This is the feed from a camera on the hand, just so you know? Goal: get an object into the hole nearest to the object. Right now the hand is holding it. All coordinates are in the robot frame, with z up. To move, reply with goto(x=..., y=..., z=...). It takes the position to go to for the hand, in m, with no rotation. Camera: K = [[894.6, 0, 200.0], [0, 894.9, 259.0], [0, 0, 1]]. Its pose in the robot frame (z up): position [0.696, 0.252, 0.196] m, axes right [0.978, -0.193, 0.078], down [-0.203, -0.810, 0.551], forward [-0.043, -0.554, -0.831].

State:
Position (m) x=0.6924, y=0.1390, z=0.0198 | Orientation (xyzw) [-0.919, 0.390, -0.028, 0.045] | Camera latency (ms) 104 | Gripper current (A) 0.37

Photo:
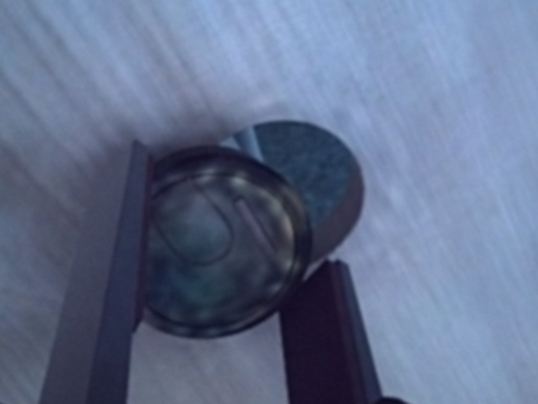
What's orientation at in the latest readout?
[-0.919, 0.390, -0.028, 0.045]
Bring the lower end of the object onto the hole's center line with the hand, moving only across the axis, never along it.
goto(x=0.7115, y=0.1372, z=0.0198)
